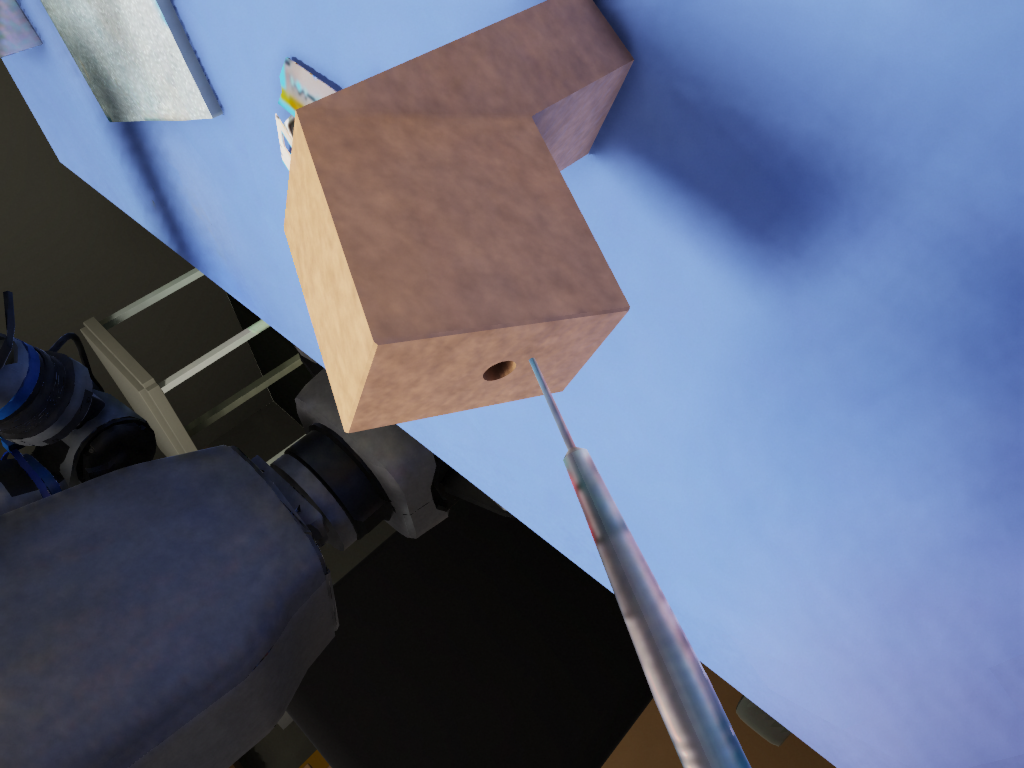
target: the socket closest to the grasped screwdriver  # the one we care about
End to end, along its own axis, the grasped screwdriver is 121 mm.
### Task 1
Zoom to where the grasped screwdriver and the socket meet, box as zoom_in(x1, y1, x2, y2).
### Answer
zoom_in(420, 290, 650, 520)
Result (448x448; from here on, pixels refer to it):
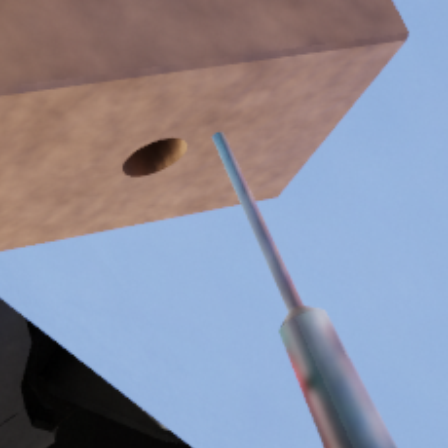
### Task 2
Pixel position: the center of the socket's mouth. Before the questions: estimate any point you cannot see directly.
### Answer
[154, 157]
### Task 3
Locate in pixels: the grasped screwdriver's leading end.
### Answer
[217, 135]
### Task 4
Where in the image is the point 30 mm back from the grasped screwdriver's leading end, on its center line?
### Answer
[354, 435]
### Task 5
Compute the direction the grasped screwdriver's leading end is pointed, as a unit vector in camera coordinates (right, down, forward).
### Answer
[-0.37, -0.85, 0.38]
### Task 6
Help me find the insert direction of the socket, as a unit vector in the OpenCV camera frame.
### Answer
[-0.36, -0.86, 0.38]
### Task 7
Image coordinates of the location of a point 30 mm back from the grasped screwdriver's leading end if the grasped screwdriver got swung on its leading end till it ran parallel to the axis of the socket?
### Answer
[349, 438]
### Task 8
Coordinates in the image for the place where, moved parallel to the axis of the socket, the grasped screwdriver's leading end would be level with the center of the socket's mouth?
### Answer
[209, 116]
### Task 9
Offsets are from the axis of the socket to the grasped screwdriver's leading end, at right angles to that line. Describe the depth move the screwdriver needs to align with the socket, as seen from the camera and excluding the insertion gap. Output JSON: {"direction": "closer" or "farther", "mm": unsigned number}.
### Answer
{"direction": "farther", "mm": 4}
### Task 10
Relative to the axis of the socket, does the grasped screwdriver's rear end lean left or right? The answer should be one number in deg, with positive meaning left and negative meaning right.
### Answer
-1
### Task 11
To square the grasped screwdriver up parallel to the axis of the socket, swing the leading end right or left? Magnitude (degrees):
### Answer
Right, 1°
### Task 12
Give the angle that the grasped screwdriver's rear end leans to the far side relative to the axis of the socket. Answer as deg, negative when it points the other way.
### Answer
0
